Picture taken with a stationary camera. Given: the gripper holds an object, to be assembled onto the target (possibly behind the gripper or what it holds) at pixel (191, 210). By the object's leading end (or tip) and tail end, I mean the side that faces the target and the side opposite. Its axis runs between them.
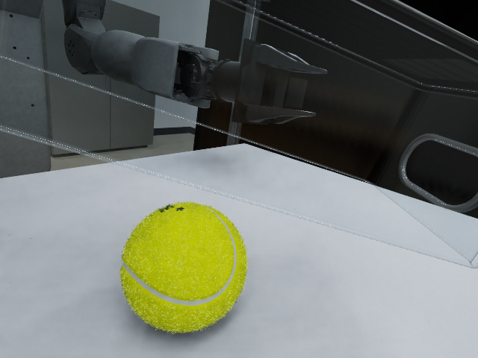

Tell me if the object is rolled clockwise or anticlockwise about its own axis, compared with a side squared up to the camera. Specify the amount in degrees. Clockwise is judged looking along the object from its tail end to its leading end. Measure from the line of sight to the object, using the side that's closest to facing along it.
Anticlockwise, 5°
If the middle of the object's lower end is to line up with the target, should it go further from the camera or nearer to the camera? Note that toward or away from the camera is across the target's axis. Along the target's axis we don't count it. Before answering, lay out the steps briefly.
Leading end at (209, 149), target at (191, 210)
Gap along the axis ≈ 30.0 mm
Pushed straight on, it lands at (202, 203)
Its miss has a component of 7.8 px further from the camera
Scale that way ≈ 0.86 px/mm
Offset = 7.8 / 0.86 = 9.1 mm
So: Nearer
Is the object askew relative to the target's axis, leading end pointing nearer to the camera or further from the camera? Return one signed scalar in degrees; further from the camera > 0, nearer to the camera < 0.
+2
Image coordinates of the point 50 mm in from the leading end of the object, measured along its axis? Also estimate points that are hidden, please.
(244, 46)
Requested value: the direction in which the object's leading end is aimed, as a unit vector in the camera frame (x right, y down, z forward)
[-0.35, 0.87, 0.34]
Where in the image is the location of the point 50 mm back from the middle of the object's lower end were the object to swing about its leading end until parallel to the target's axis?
(222, 40)
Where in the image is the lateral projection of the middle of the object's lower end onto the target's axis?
(197, 153)
